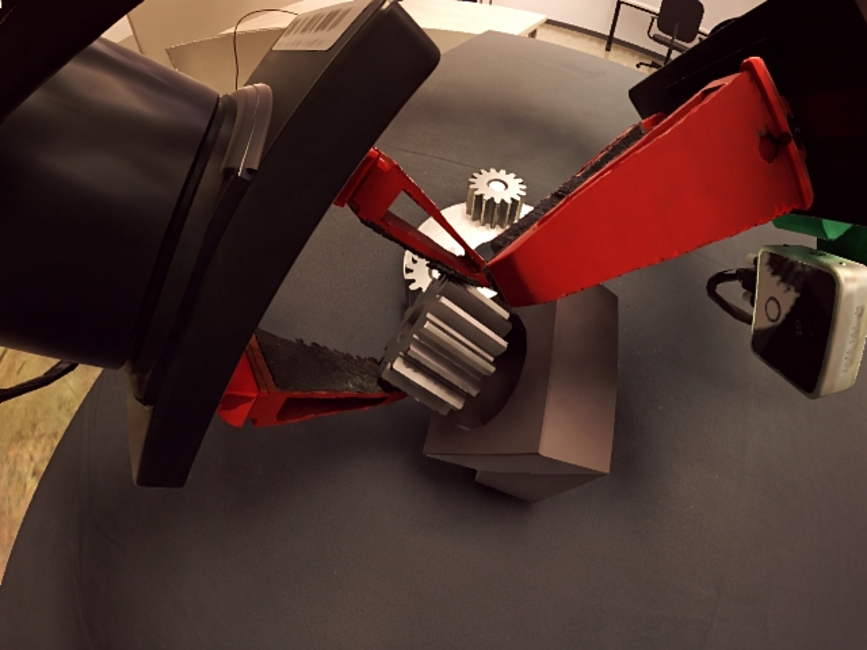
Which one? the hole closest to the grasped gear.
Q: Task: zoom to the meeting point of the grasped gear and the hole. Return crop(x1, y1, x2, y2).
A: crop(400, 270, 660, 530)
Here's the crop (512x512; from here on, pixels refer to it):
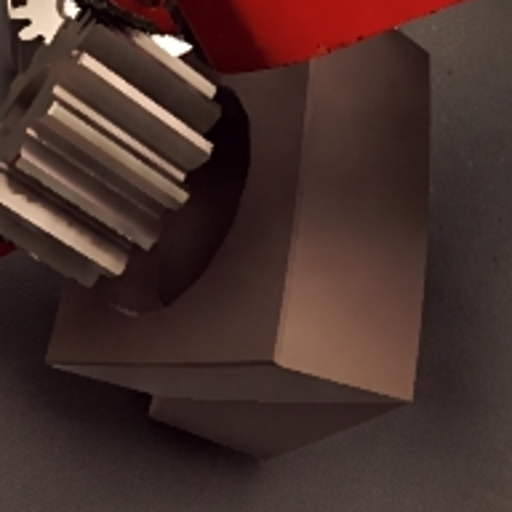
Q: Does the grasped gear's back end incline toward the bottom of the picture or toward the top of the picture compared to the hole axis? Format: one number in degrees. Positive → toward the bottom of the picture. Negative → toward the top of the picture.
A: -10
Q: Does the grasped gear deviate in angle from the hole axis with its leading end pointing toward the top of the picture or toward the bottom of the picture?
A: Down
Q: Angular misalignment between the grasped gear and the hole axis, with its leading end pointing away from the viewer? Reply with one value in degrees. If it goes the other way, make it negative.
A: -7
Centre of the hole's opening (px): [165, 194]
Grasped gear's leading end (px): [139, 181]
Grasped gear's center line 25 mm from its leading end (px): [23, 102]
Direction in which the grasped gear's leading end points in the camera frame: [0.80, 0.55, 0.23]
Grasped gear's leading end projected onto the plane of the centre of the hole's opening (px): [167, 193]
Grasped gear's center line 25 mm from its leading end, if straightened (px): [15, 126]
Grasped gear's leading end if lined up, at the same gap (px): [138, 183]
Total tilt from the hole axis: 12°
